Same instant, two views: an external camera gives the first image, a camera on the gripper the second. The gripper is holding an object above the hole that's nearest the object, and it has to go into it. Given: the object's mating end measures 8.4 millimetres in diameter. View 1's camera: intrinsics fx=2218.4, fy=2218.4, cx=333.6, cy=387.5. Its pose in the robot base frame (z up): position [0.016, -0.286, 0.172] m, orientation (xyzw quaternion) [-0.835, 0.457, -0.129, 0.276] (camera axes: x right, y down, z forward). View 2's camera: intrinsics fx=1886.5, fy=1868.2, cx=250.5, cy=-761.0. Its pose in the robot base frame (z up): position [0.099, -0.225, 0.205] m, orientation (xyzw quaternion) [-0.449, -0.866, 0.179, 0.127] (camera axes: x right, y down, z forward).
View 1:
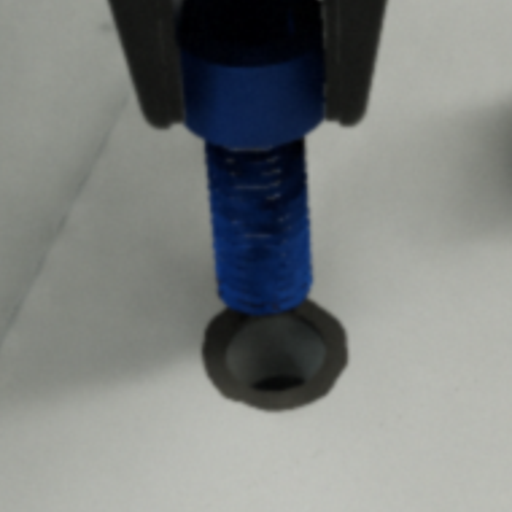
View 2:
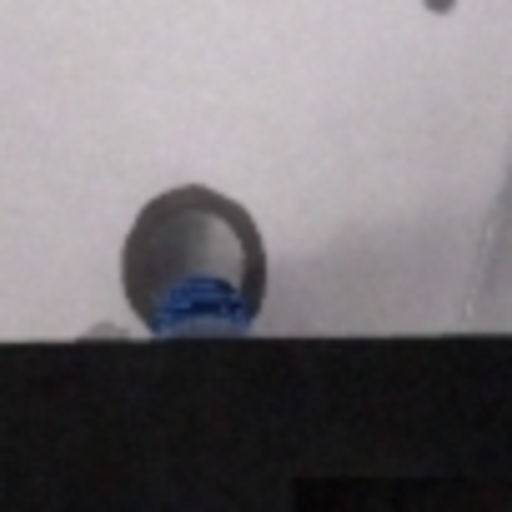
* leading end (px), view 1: (265, 289)
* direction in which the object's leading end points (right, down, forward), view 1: [0.02, 0.72, 0.69]
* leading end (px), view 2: (202, 326)
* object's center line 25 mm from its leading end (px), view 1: (253, 52)
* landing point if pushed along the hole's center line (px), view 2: (201, 323)
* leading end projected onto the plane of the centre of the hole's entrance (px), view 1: (267, 311)
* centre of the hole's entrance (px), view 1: (274, 350)
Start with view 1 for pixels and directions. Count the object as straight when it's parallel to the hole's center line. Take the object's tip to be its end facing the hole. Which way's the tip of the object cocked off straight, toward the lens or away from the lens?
Toward
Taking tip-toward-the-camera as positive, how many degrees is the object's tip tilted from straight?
11 degrees
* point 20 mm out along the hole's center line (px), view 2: (202, 284)
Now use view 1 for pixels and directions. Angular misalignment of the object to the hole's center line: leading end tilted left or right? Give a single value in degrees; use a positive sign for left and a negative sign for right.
2
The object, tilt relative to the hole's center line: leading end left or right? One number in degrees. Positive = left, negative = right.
2
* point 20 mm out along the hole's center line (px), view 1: (260, 202)
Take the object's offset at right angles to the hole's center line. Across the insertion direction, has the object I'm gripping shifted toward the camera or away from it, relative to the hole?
It has shifted away from the camera.
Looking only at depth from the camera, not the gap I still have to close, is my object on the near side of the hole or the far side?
It's on the far side.
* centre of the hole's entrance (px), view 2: (194, 266)
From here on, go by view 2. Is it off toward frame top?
No
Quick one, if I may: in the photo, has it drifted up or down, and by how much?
Down, 4.4 mm
